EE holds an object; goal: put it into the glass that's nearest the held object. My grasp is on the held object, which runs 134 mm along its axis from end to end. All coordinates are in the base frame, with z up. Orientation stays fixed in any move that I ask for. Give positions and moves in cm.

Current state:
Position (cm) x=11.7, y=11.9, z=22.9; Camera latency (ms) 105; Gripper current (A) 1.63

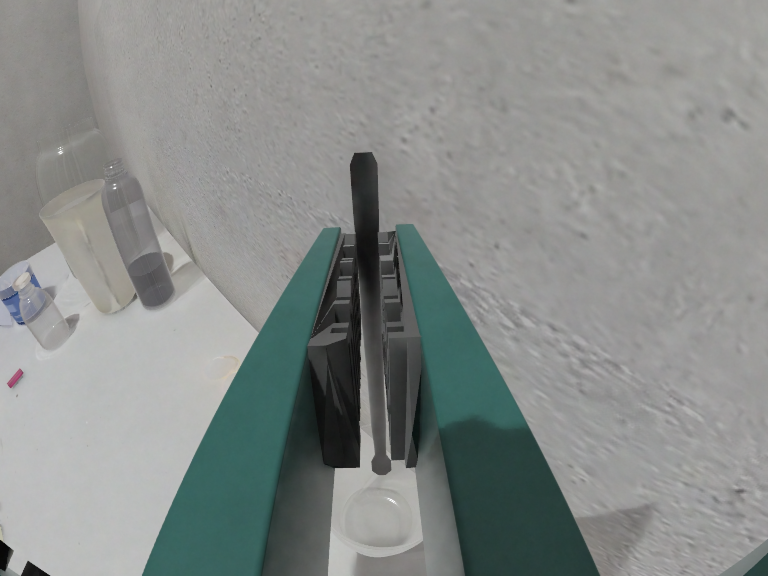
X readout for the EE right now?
11.7
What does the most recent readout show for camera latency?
105 ms
